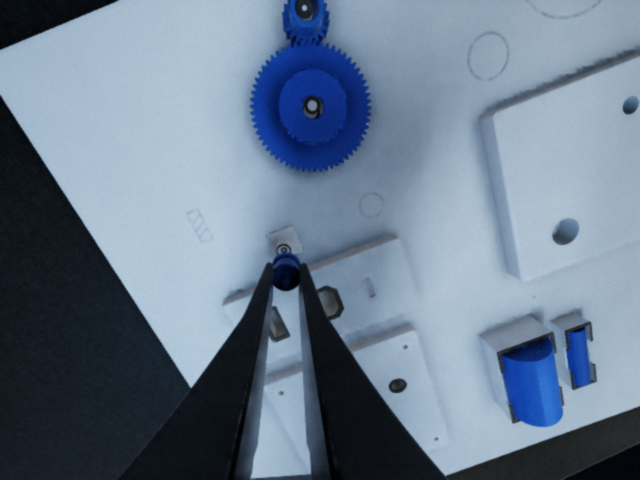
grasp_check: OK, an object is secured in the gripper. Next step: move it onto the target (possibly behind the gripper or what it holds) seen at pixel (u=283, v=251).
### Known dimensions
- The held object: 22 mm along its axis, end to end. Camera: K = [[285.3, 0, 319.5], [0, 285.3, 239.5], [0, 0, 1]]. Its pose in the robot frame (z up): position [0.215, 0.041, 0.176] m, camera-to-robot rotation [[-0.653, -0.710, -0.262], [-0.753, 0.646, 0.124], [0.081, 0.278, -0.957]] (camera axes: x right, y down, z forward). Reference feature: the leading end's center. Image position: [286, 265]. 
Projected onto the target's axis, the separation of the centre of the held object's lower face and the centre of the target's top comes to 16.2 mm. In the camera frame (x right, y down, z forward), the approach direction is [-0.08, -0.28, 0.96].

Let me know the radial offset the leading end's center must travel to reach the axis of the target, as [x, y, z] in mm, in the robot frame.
[3.0, -0.1, 0.0]

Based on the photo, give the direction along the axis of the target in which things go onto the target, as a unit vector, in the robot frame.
[0.00, 0.00, -1.00]

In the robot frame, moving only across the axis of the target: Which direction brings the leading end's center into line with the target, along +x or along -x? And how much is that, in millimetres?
+x, 3.0 mm

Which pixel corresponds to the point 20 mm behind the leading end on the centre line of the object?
[286, 282]

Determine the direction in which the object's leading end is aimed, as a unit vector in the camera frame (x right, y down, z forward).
[-0.11, -0.28, 0.95]

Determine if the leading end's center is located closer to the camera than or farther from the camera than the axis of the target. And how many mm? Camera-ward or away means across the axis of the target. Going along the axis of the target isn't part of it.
farther, 2.1 mm

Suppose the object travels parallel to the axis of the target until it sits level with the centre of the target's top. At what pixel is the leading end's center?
[287, 255]

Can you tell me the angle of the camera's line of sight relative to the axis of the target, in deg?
19°

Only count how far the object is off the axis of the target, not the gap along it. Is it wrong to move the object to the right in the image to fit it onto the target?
Yes
